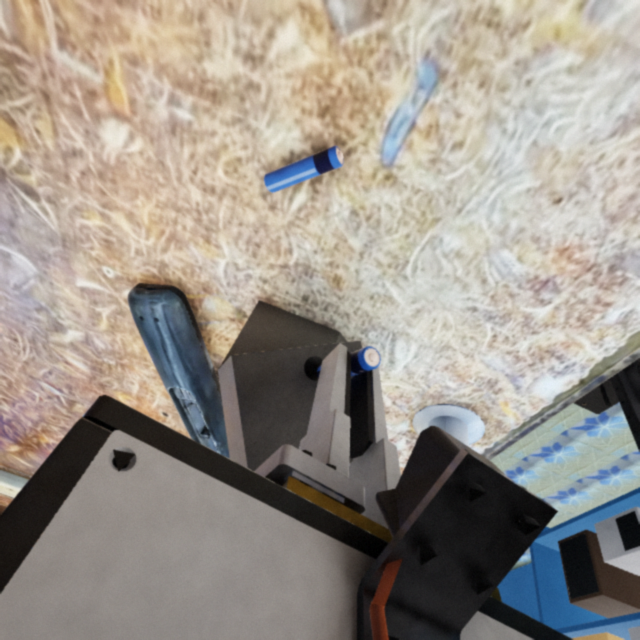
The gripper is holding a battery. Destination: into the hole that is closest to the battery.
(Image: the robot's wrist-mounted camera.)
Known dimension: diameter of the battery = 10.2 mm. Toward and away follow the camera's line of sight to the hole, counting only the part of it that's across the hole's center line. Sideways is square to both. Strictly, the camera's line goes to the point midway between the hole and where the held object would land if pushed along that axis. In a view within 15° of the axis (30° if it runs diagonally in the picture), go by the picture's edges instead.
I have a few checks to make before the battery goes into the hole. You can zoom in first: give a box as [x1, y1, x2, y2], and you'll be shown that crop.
[280, 320, 380, 420]
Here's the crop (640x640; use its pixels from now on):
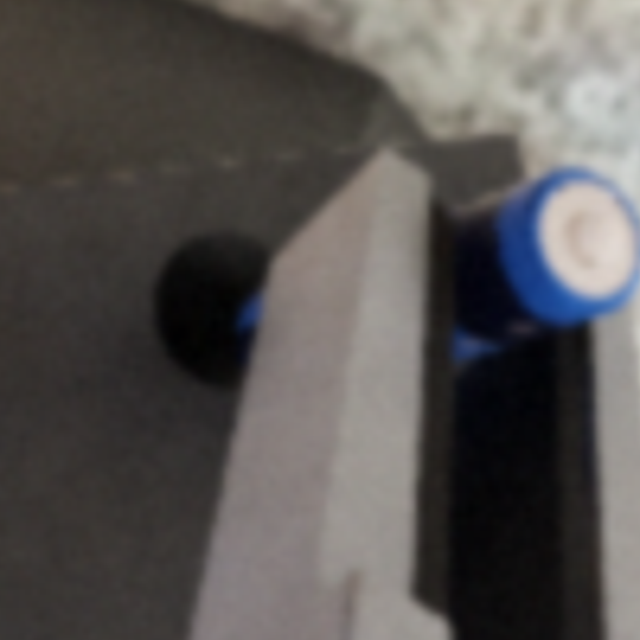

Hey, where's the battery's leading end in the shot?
[286, 347]

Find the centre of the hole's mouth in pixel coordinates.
[228, 310]

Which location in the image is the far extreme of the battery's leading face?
[334, 323]

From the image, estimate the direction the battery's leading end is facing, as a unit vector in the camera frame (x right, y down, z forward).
[-0.48, 0.29, 0.83]

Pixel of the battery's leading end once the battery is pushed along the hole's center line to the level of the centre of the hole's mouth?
[265, 357]

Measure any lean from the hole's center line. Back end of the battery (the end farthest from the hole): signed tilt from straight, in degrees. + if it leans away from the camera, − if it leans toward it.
4°

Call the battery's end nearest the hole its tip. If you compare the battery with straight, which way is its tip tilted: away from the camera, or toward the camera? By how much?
Toward the camera, 4 degrees

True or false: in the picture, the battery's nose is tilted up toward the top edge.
True

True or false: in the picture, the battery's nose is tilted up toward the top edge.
True

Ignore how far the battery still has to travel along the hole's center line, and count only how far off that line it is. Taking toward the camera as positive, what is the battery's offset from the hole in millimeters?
-1.2 mm

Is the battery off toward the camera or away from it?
away
